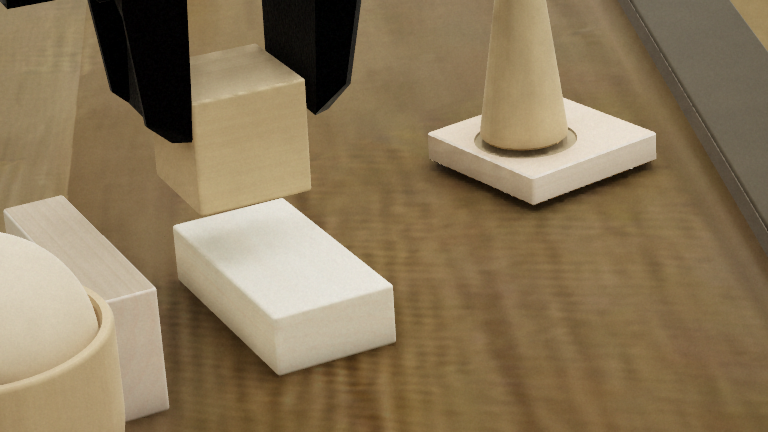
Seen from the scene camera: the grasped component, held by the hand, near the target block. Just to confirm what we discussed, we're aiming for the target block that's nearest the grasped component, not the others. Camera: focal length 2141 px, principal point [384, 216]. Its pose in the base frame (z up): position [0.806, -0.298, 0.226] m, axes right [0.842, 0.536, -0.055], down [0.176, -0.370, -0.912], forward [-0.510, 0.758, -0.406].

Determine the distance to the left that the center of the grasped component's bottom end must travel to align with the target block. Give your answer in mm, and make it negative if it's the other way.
-9.1
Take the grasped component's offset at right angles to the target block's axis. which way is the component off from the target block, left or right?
left
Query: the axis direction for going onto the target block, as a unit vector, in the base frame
[0.00, 0.00, -1.00]
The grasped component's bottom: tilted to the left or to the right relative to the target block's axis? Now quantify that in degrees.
1° left
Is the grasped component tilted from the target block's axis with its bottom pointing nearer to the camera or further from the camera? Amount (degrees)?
1° further
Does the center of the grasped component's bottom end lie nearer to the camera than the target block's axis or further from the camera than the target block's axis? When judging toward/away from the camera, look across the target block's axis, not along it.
further
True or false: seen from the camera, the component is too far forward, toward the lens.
False
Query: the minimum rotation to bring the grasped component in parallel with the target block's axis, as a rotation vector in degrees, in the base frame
[0, -1, 0]
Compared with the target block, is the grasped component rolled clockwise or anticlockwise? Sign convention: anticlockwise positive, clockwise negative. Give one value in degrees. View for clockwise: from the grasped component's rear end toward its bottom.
0
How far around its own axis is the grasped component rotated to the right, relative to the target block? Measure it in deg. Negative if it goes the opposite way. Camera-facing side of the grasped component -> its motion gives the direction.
0
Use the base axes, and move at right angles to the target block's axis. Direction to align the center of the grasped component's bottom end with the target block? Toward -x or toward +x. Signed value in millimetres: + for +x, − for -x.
+11.9
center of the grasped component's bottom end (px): [233, 183]
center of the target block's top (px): [278, 253]
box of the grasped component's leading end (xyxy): [156, 150, 312, 217]
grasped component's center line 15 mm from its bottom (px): [228, 124]
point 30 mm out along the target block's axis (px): [268, 135]
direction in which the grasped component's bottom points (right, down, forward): [0.04, 0.91, 0.42]
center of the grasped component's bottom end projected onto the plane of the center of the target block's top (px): [238, 243]
